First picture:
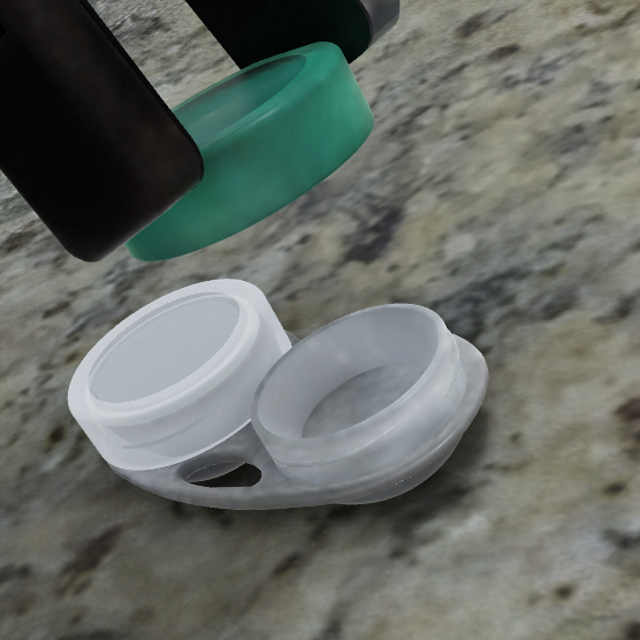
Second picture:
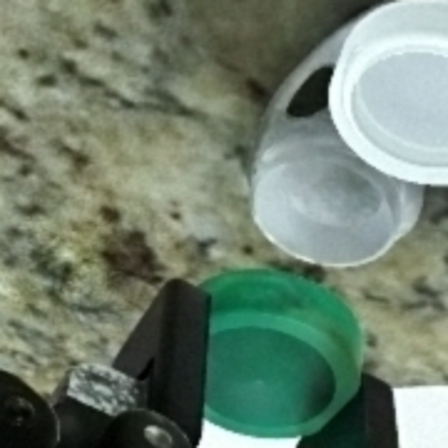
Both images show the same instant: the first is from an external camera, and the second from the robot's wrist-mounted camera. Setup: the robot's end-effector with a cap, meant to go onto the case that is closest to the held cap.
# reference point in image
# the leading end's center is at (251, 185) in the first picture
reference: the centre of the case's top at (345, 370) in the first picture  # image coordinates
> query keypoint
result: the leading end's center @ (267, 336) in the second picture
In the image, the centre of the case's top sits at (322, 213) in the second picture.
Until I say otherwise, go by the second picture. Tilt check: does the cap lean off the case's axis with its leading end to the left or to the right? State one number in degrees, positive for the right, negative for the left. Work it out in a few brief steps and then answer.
Leading end at (267, 336)
10 mm back along its center line: (259, 383)
If it were straight, that would be at (251, 384)
The difference has a component of 7.4 px to the right
At about 6.43 px/mm, that's 7.4 / 6.43 = 1.2 mm
Its rear end leans asin(1.2 / 10) = 7° that way, so its leading end points to the left
Answer: -7
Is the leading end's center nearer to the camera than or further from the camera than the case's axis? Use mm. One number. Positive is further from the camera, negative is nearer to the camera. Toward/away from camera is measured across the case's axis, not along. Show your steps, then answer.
The second picture: leading end at (267, 336), case at (322, 213)
The first picture: leading end at (251, 185), case at (345, 370)
Let g be the gap along the axis, d the offset away from the second picture's camera, and s the offset to the right in the second picture
s ≈ -2.0 mm
In the second picture it looks 21.6 mm out along the axis: 0.72 g + 0.69 d = 21.6
In the first picture it looks 22.7 mm out along the axis: 0.87 g - 0.28 d + 0.41 s = 22.7
Solving: g = 27.8 mm, d = 2.3 mm
Answer: +2.3
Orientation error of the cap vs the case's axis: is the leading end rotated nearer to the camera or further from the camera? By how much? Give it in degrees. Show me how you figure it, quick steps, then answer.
Leading end at (267, 336)
10 mm back along its center line: (259, 383)
If it were straight, that would be at (251, 384)
The difference has a component of 3.4 px nearer to the camera
At about 3.75 px/mm, that's 3.4 / 3.75 = 0.9 mm
Its rear end leans asin(0.9 / 10) = 5° that way, so its leading end points further from the camera
Answer: Further, 5°
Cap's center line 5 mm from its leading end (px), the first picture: (229, 145)
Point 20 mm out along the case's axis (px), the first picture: (272, 236)
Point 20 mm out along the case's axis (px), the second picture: (294, 297)
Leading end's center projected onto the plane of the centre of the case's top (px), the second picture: (308, 218)
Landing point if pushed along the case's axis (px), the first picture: (356, 378)
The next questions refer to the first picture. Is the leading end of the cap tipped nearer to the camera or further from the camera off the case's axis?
Nearer
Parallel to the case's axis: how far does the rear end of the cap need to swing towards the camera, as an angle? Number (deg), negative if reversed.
+8
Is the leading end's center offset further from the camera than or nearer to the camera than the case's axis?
Nearer
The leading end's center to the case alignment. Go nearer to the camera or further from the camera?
Further
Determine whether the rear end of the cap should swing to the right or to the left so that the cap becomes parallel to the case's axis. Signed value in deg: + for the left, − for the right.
-1
